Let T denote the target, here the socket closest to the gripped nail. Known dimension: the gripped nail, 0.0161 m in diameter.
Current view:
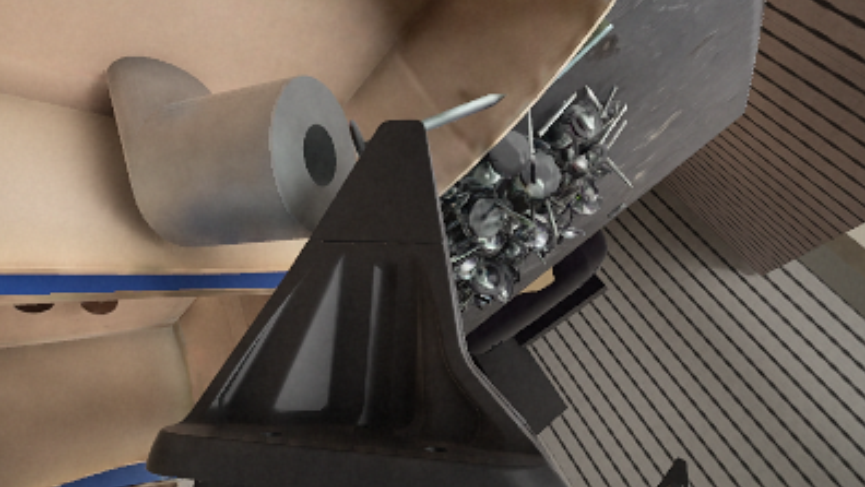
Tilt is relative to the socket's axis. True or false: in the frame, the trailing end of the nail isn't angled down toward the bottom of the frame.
True

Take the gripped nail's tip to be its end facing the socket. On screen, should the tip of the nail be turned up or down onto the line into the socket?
up

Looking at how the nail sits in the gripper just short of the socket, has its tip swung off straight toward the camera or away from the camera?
Its tip has swung 18° toward the camera.

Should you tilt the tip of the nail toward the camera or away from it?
away

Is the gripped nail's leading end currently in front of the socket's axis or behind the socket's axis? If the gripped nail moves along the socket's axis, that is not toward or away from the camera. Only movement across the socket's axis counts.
in front

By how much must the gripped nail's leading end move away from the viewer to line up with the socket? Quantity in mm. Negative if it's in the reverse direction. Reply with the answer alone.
4
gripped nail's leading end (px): [357, 150]
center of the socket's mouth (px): [320, 155]
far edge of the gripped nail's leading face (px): [361, 152]
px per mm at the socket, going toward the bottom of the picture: 3.7
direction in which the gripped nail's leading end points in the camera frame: [-0.93, 0.35, 0.04]
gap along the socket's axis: 13 mm
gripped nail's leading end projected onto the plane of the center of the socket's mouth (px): [314, 157]
